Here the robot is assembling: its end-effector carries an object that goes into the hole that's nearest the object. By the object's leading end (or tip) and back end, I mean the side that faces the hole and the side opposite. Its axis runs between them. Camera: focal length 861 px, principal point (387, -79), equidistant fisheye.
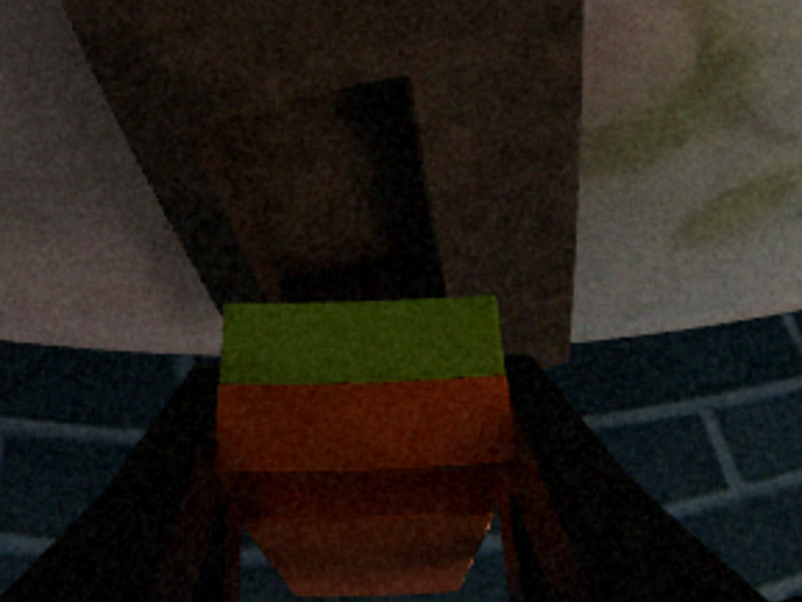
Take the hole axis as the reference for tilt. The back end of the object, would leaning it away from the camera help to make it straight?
No
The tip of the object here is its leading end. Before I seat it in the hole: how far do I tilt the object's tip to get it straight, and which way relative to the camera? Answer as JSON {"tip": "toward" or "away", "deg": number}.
{"tip": "away", "deg": 4}
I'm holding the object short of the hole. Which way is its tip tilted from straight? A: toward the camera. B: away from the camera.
A
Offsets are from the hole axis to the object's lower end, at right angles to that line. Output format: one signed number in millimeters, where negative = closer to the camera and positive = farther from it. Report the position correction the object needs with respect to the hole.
-1.6
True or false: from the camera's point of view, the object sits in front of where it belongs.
False
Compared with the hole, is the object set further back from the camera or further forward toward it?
Further back
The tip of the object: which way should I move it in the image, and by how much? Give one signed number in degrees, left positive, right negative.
7°
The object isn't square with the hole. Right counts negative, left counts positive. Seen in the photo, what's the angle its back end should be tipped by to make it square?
-7°
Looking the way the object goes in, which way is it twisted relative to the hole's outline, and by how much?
Clockwise, 7°
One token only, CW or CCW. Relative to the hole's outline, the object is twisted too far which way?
CW
